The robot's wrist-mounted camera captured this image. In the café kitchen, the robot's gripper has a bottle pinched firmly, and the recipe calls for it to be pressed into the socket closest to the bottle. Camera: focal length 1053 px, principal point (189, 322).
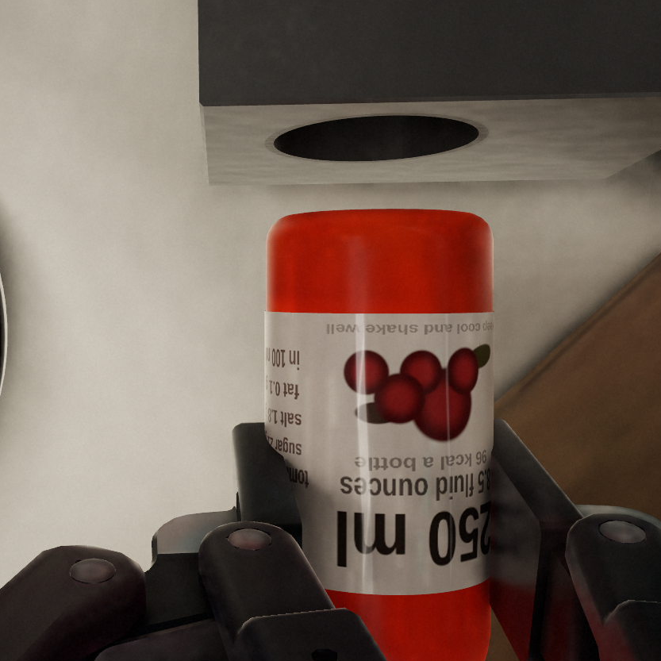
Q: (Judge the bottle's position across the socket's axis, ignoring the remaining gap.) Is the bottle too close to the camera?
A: Yes.

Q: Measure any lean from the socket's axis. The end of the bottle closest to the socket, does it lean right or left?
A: It leans right.

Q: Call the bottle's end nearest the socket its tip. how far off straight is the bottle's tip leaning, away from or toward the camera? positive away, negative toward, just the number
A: -5°

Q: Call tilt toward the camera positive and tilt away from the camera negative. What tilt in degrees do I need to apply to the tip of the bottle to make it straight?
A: -5°
